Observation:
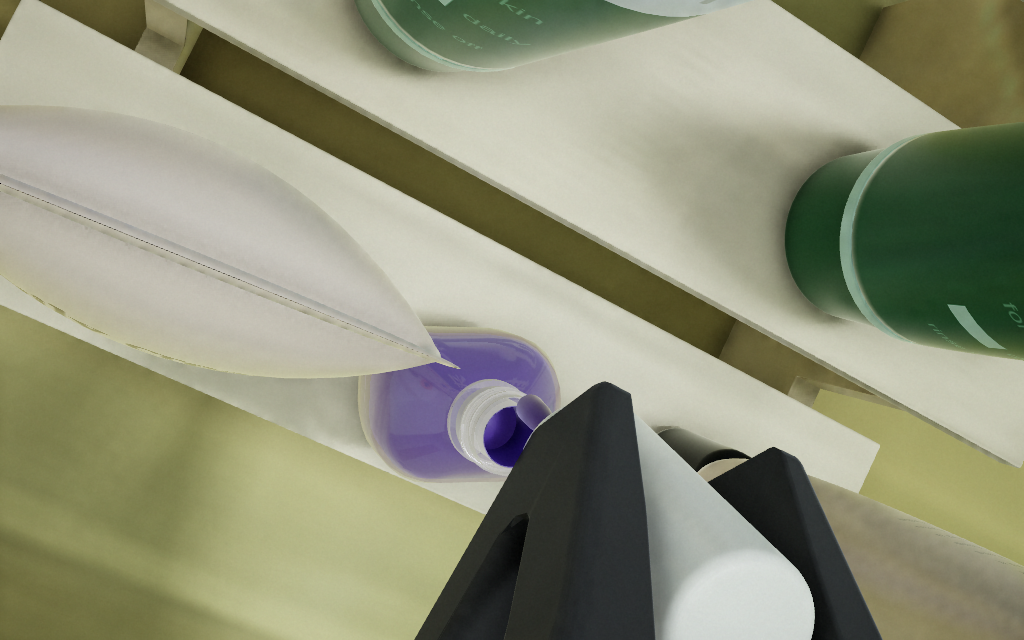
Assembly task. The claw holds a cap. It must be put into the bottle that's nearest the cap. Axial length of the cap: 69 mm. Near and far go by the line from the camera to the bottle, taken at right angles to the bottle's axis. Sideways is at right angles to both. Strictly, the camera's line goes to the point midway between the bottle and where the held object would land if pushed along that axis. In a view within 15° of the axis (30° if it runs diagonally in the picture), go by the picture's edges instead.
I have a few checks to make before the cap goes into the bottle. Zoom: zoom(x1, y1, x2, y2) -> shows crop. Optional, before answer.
zoom(350, 280, 590, 520)
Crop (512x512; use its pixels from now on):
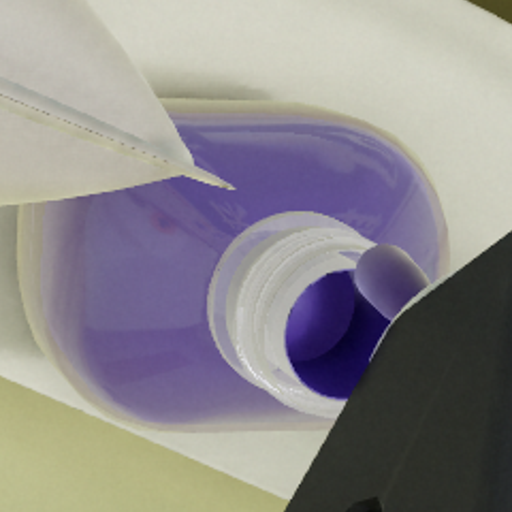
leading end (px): (377, 266)
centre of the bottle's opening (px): (348, 335)
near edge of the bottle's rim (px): (295, 304)
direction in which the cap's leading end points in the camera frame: [-0.25, -0.20, 0.95]
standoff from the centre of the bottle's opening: 0.6 cm
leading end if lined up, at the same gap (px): (376, 352)
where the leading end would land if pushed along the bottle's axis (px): (350, 252)
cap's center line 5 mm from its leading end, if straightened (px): (402, 279)

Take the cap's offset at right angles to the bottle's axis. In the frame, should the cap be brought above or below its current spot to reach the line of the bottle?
Below

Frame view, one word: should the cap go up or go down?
down

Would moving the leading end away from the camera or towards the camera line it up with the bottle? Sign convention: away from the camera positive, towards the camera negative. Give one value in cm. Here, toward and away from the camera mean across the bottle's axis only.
0.3

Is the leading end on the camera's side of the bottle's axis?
yes

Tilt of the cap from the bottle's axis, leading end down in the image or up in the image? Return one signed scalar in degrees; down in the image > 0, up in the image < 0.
-7.1

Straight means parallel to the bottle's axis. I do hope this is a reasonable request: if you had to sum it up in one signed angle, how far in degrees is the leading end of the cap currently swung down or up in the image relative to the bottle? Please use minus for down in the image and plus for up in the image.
+7.1°
